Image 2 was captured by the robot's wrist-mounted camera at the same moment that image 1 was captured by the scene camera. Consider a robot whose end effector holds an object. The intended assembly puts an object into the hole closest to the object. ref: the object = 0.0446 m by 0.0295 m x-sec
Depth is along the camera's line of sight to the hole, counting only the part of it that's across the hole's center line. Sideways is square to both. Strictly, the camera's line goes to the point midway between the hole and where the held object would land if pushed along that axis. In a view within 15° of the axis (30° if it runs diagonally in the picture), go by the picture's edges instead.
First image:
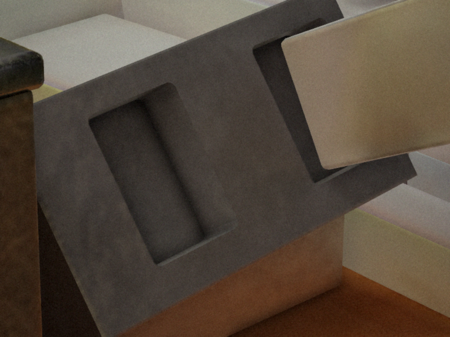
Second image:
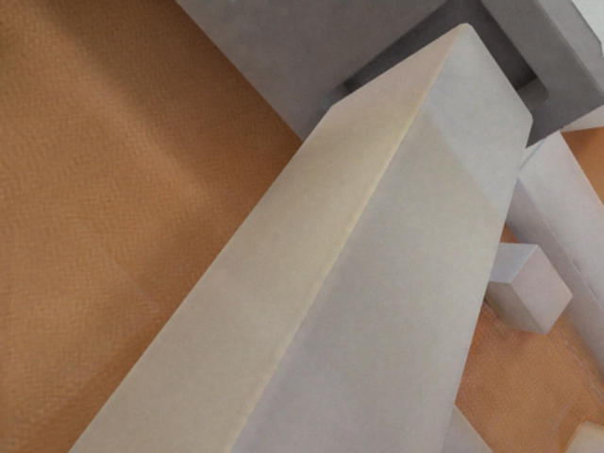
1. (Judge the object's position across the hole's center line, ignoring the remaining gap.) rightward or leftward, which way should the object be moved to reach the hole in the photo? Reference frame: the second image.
leftward

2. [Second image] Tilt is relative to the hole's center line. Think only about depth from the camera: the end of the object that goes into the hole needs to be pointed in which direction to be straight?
Away from the camera

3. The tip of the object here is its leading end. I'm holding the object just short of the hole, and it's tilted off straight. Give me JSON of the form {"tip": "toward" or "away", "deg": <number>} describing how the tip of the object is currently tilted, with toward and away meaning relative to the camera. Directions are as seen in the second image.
{"tip": "toward", "deg": 4}

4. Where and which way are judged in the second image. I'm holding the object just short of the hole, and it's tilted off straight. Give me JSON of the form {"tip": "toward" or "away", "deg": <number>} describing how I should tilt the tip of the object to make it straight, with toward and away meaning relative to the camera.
{"tip": "away", "deg": 4}

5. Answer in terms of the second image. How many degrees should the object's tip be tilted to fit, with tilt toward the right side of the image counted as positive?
-5°

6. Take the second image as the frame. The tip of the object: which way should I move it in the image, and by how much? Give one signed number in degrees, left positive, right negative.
5°

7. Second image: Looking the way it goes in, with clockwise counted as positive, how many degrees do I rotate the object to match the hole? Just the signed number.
-3
